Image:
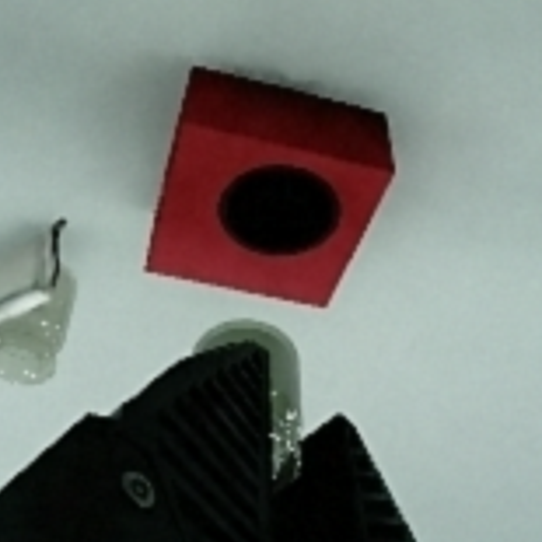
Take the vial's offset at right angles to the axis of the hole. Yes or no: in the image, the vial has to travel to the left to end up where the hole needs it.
No

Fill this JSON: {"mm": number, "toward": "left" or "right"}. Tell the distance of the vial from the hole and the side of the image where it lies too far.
{"mm": 5.8, "toward": "left"}

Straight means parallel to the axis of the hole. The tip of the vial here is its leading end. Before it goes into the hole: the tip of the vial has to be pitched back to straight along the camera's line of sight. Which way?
Toward the lens

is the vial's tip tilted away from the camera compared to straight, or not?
yes

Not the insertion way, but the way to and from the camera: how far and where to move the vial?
13.8 mm closer to the camera
